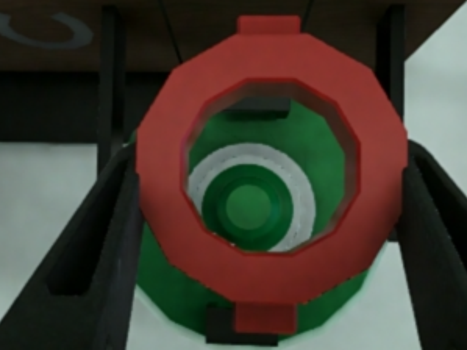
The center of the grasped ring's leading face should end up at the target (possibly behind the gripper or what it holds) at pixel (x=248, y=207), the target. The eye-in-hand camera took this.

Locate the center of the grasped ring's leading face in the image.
(265, 173)

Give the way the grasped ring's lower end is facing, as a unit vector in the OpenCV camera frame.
[0.06, 0.05, 1.00]

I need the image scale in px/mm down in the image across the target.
3.2

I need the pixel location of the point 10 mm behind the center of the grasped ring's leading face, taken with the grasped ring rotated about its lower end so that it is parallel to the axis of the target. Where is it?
(268, 168)

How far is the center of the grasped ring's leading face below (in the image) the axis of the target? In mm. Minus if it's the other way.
-7.4

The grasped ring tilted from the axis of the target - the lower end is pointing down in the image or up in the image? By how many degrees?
0°

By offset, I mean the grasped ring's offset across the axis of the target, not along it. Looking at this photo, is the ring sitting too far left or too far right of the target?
It's sitting too far right.

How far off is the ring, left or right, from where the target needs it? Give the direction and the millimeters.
3.7 mm right

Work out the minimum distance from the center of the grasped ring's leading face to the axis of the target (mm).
8.3 mm
